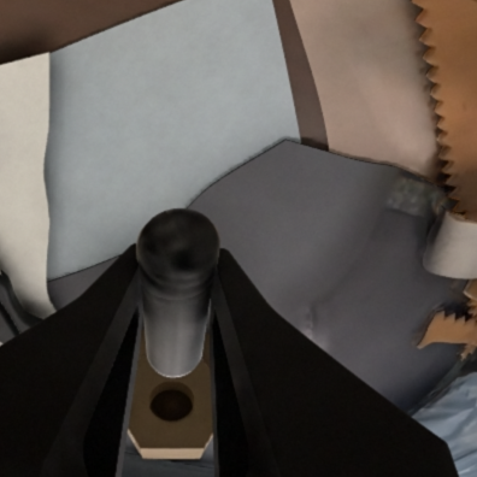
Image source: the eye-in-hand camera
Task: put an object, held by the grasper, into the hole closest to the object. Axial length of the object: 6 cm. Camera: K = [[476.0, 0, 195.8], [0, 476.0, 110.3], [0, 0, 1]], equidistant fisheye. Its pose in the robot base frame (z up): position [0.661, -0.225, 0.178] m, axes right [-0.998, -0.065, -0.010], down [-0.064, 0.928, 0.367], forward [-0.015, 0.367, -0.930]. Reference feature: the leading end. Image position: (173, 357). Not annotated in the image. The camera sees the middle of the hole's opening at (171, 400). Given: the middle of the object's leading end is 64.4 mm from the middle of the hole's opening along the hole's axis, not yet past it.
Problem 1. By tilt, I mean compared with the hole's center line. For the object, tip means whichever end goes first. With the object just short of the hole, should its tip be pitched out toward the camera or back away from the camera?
Back away from the camera
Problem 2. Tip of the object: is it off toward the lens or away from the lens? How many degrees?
Toward the lens, 3.6°
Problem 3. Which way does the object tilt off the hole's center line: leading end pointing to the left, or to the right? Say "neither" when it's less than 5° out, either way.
neither
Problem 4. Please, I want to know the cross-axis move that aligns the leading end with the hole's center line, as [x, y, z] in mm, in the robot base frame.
[-0.2, -1.4, -4.5]
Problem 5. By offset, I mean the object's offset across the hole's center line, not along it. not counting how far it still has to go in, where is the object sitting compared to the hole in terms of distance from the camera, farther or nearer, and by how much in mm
nearer, 5 mm
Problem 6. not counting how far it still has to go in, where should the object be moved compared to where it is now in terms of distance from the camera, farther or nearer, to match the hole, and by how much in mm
farther, 5 mm
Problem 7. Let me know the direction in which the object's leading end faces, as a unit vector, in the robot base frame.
[-0.02, 0.97, -0.24]
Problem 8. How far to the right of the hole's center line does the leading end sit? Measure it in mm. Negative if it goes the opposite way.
0
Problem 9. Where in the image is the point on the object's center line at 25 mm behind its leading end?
(174, 318)
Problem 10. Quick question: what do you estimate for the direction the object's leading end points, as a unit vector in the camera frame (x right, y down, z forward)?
[-0.05, 0.81, 0.58]
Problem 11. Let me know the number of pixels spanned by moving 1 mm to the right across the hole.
2.4
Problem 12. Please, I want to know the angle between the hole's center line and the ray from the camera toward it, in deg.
16.1
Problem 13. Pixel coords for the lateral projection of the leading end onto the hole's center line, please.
(174, 343)
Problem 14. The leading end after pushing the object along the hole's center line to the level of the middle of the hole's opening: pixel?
(170, 411)
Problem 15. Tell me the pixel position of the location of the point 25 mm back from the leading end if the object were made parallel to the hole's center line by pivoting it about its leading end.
(175, 323)
